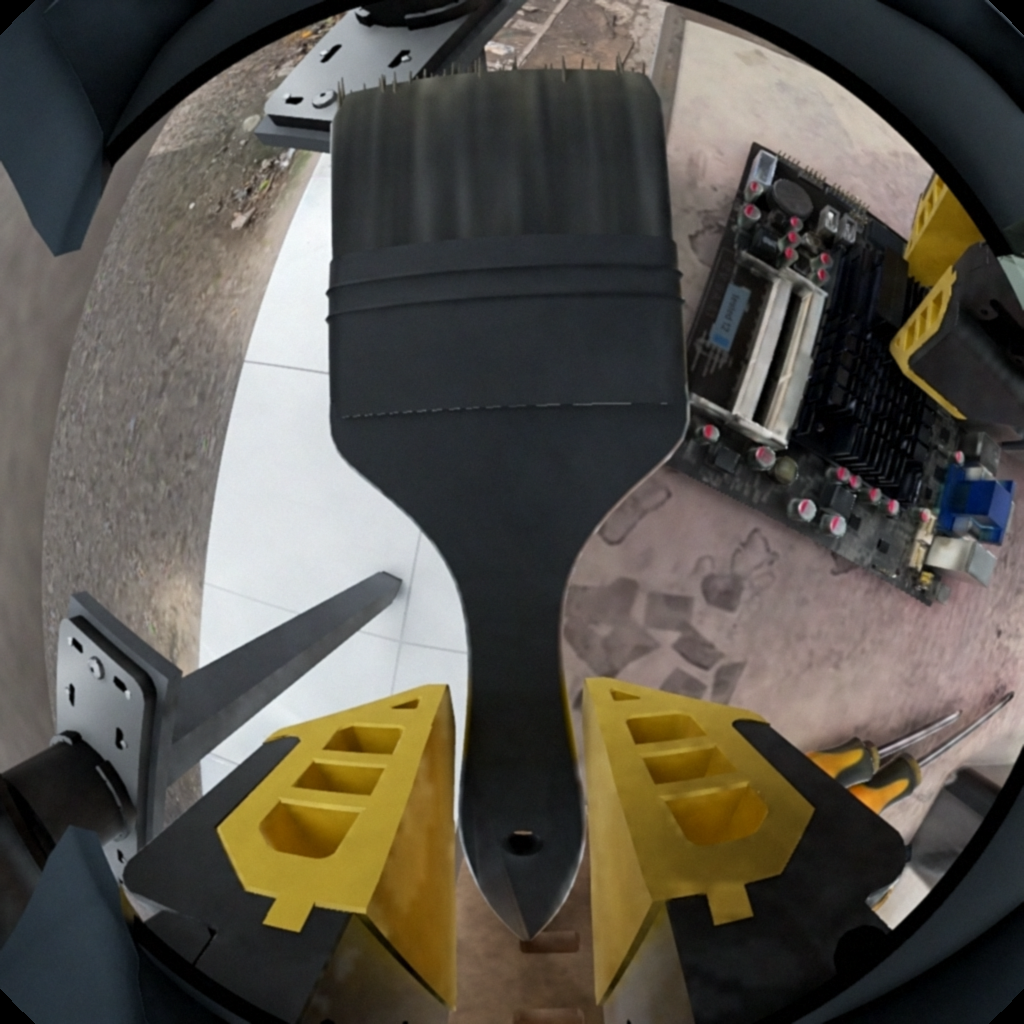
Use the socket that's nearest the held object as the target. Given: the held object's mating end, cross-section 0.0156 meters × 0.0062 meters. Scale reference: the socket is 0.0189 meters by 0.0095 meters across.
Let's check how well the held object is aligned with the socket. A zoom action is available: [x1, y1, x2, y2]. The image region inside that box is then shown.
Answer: [400, 790, 610, 1000]
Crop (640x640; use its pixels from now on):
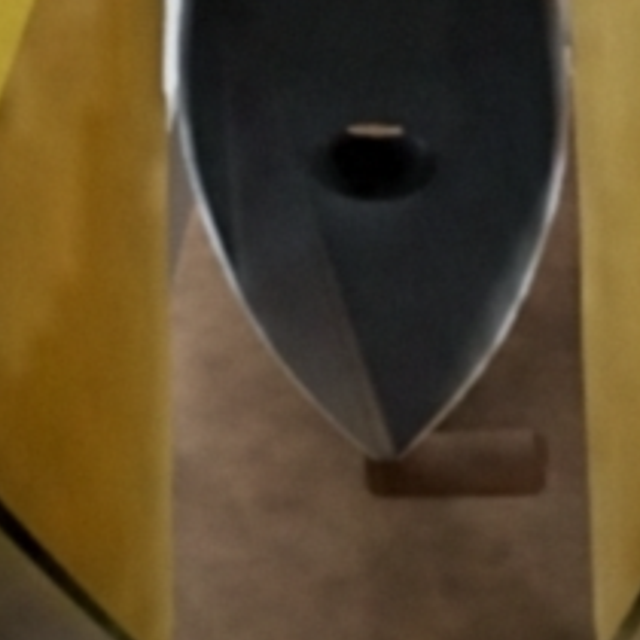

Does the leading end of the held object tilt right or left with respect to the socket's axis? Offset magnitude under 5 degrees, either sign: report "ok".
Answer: ok

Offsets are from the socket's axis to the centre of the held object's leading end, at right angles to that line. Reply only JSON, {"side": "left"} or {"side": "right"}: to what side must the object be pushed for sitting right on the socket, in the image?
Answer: {"side": "right"}

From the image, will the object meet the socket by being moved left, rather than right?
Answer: No

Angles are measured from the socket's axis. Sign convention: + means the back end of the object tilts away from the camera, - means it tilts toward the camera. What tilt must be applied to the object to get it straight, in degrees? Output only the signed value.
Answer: +7

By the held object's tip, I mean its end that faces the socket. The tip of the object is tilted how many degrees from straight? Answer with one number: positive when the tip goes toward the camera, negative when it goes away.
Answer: -7°

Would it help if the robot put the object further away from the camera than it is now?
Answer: Yes
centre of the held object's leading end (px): (387, 444)
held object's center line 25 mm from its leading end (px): (382, 317)
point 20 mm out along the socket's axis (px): (456, 351)
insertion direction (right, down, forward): [0.04, 1.00, 0.05]
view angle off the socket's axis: 36 degrees
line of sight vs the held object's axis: 30 degrees
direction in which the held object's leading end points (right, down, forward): [0.04, 0.99, 0.17]
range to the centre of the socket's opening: 17.0 cm
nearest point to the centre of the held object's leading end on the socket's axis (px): (456, 437)
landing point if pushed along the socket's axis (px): (388, 471)
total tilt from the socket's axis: 7 degrees
